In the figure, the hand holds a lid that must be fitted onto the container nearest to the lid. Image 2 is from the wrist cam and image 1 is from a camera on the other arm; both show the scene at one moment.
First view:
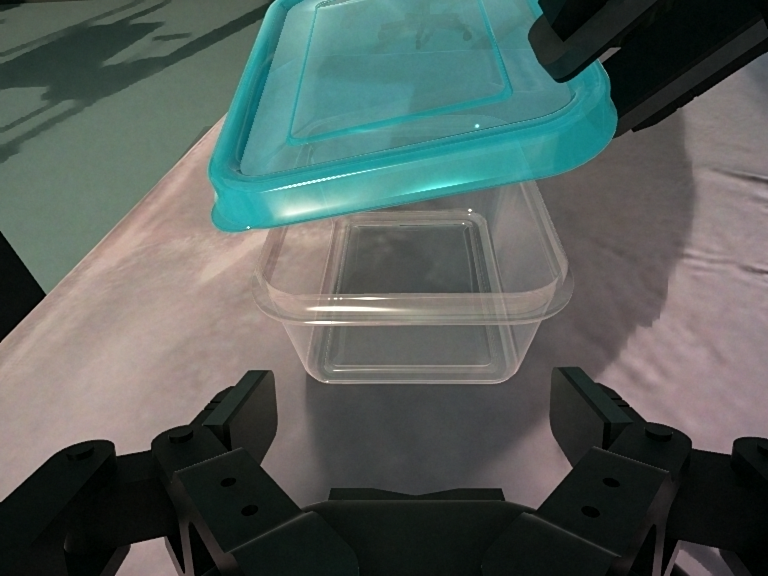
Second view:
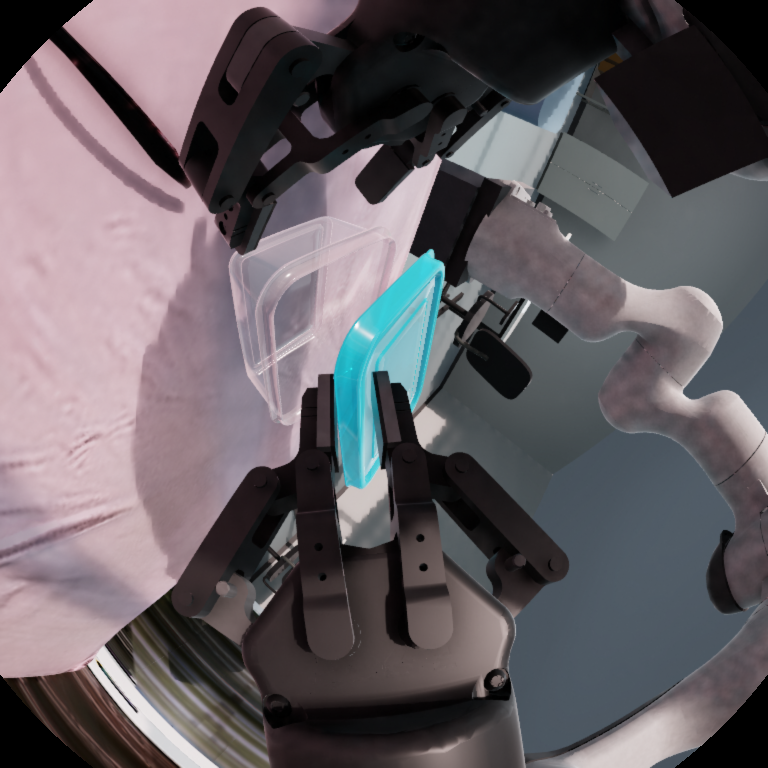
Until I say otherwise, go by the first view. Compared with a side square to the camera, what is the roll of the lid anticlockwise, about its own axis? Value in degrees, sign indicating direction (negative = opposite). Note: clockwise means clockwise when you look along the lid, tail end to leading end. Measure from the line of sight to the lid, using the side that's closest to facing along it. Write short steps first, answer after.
Across its leading end, its midline runs from (248, 98) to (564, 22)
Square to the camera, that would run from (247, 105) to (560, 16)
So it's rolled about 5° clockwise
Answer: -5

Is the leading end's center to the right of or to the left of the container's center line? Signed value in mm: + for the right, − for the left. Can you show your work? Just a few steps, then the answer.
Leading end at (396, 63), container at (408, 182)
Gap along the axis ≈ 43.1 mm
Pushed straight on, it lands at (399, 177)
Its miss has a component of 8.7 px to the left
Scale that way ≈ 2.5 px/mm
Offset = 8.7 / 2.5 = 3.5 mm
Answer: -3.5

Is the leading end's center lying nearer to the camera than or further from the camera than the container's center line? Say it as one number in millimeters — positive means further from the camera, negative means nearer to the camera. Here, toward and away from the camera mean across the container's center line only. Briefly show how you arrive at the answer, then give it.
The first view: leading end at (396, 63), container at (408, 182)
The second view: leading end at (387, 380), container at (334, 340)
Let g be the gap along the axis, d the offset away from the first view's camera, and s the offset to the right in the first view
s ≈ -3.5 mm
In the first view it looks 39.9 mm out along the axis: 0.87 g + 0.49 d + 0.01 s = 39.9
In the second view it looks -0.1 mm across the axis (down is positive): 0.58 d + 0.82 s = -0.1
Solving: g = 43.2 mm, d = 4.8 mm
Answer: +4.8

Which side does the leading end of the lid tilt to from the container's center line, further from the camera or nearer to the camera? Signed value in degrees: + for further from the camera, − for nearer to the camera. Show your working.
If it were straight, the lid would be seen about 74° from end-on
It's seen about 65° from end-on
Its tail end leans 74 - 65 = 9° nearer to the camera, so its leading end points further from the camera
Answer: +9

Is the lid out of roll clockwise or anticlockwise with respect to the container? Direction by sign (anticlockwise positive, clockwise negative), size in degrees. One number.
+1
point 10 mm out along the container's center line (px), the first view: (408, 159)
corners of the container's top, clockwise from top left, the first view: (310, 119), (508, 112), (585, 296), (239, 299)
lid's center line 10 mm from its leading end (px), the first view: (390, 33)
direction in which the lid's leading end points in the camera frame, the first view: [0.23, 0.61, 0.76]
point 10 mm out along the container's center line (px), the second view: (345, 348)
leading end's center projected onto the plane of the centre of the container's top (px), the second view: (337, 342)
